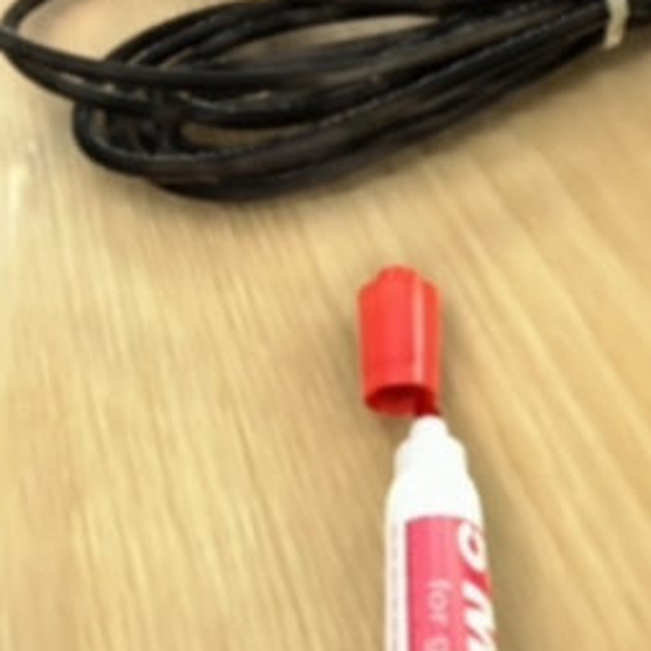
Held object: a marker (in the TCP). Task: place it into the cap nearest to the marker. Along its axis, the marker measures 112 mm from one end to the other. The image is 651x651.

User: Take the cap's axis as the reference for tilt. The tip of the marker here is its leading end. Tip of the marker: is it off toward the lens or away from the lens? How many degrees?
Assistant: Away from the lens, 16°

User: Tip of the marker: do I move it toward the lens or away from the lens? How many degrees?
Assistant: Toward the lens, 16°

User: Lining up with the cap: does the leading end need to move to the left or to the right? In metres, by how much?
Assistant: 0.0047 m left

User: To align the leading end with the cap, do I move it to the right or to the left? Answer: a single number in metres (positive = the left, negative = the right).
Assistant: 0.0047

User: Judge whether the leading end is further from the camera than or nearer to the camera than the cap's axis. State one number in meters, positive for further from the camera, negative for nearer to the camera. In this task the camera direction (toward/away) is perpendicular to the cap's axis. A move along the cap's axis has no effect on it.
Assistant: -0.0032

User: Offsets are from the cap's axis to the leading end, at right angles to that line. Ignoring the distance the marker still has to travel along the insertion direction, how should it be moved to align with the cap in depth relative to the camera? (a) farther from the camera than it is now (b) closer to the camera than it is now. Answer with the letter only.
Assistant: a

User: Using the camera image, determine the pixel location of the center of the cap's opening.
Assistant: (399, 399)

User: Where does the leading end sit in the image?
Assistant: (423, 400)

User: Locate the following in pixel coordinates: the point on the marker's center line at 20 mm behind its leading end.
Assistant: (428, 488)

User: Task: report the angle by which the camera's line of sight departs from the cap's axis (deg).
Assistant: 64

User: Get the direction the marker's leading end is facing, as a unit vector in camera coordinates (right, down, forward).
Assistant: [-0.05, -0.54, 0.84]

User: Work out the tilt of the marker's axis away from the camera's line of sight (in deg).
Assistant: 49

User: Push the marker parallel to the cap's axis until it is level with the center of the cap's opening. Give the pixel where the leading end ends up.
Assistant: (423, 391)
